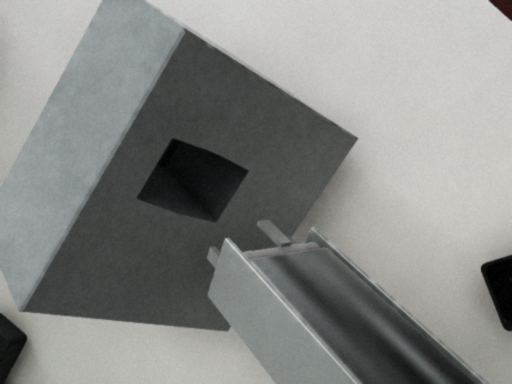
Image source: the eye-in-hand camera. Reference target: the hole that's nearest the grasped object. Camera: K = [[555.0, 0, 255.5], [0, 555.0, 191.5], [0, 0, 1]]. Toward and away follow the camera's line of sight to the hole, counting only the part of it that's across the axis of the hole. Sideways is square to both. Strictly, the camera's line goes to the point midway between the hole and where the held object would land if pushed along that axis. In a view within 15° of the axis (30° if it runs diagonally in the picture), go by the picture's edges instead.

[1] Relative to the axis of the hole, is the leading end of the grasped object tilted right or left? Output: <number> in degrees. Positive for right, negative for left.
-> 0.2

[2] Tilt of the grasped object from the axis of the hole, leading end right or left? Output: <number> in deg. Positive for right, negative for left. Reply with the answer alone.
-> 0.2

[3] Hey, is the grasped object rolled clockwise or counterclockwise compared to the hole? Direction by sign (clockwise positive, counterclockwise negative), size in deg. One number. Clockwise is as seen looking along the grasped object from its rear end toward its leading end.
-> -20.6

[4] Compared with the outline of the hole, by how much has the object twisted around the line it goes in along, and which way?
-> Anticlockwise, 20.6°.

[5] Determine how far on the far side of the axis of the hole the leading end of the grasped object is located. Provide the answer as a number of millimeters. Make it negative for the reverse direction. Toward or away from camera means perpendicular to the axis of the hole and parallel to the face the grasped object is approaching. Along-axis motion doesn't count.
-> 3.4

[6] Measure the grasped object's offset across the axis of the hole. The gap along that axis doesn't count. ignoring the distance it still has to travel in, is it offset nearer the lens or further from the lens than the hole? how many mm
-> further from the lens, 3.4 mm

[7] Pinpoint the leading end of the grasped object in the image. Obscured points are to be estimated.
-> (250, 246)

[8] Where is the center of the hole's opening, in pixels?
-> (196, 183)

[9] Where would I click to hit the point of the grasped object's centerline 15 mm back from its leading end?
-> (299, 299)

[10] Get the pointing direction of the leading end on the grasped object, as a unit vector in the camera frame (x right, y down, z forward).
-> [-0.55, -0.51, 0.66]

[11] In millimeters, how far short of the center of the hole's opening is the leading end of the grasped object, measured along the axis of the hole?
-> 18.1 mm

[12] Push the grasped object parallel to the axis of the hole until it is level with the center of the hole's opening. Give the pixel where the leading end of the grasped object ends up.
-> (201, 195)
